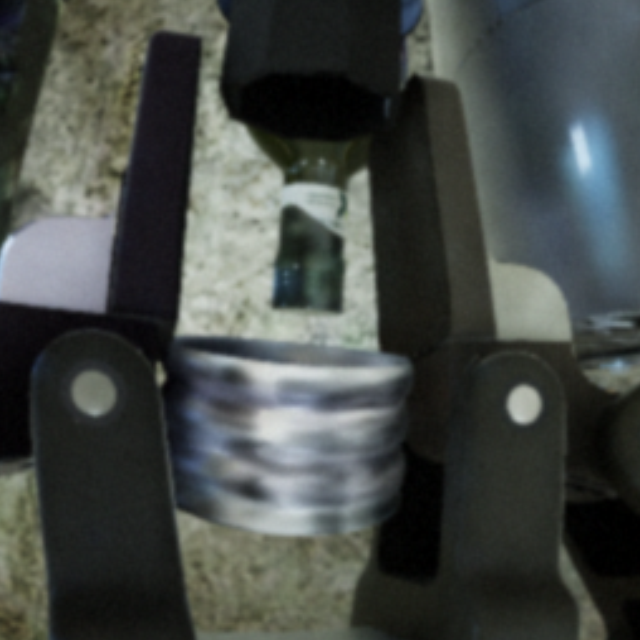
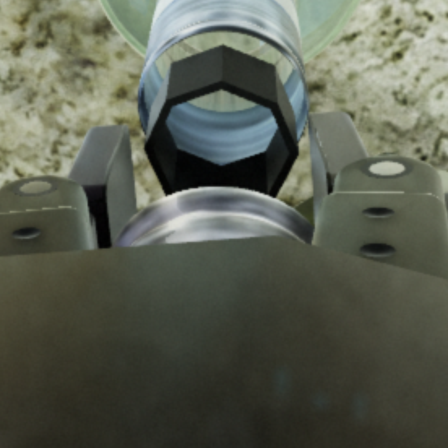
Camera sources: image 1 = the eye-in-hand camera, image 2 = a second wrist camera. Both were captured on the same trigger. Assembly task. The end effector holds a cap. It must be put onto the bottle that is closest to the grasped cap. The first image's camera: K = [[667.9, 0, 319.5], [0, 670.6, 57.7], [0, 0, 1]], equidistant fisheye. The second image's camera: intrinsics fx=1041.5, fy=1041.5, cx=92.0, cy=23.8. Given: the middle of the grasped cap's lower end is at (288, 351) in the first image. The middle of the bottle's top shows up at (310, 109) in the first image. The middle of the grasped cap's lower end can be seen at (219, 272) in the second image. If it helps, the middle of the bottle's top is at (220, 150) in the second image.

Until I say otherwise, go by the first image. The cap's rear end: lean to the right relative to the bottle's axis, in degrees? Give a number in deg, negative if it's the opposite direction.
-1
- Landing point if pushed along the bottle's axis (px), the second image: (222, 161)
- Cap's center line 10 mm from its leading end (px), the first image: (281, 431)
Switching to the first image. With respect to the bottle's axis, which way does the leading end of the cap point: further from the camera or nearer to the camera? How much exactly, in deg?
8 deg nearer
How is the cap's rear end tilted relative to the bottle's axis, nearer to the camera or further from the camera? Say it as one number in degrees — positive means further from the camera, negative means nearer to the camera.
8
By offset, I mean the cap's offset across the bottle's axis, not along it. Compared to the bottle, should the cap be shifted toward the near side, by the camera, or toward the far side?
Toward the near side, 2 mm.
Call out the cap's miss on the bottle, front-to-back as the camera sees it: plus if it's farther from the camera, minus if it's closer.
+2 mm
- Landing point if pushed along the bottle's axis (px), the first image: (308, 114)
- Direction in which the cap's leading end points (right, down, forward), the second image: [0.09, -0.48, 0.87]
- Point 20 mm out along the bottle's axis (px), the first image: (298, 263)
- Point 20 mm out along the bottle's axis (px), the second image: (218, 218)
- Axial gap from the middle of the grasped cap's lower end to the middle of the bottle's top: 30 mm
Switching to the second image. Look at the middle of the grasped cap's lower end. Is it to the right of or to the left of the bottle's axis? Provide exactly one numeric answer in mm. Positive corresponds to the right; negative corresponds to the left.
0
